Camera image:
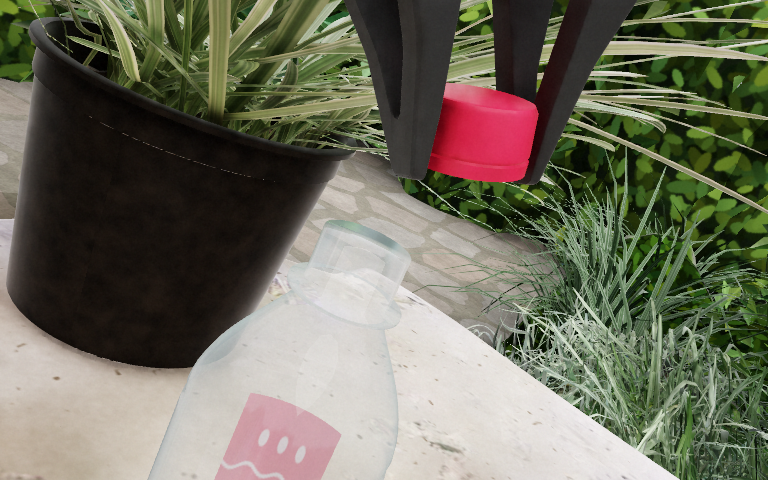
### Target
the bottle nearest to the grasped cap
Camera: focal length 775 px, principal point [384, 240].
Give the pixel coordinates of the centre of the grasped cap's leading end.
[465, 162]
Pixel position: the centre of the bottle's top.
[368, 241]
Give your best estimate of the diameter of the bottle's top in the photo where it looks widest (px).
94 px
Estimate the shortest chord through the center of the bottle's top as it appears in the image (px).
28 px
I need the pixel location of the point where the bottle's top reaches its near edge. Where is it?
[360, 254]
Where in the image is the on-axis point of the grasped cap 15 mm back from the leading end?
[476, 106]
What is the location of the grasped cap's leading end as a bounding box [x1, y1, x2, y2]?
[405, 145, 524, 182]
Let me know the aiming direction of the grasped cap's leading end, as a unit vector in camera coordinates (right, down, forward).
[-0.16, 0.92, 0.35]
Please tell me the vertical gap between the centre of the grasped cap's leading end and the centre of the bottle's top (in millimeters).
29 mm
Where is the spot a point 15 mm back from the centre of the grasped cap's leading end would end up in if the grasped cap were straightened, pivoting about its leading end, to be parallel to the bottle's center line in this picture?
[489, 109]
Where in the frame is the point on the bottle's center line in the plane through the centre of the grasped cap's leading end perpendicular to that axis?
[411, 143]
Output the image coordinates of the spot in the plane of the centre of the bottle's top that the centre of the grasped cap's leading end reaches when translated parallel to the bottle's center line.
[420, 257]
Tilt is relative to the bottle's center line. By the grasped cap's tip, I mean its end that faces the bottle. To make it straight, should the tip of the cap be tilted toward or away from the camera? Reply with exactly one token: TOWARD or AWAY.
TOWARD
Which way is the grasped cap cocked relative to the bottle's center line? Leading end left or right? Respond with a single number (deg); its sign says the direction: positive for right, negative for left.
13
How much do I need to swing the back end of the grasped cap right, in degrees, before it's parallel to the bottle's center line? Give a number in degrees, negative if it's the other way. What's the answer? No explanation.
13
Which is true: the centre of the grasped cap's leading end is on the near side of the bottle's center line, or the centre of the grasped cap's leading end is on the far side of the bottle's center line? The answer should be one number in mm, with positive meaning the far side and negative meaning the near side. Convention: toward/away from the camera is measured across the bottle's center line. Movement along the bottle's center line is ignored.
7
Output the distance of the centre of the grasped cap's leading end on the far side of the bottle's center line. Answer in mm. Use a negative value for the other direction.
7
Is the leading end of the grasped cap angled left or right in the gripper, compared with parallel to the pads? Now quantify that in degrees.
0 degrees
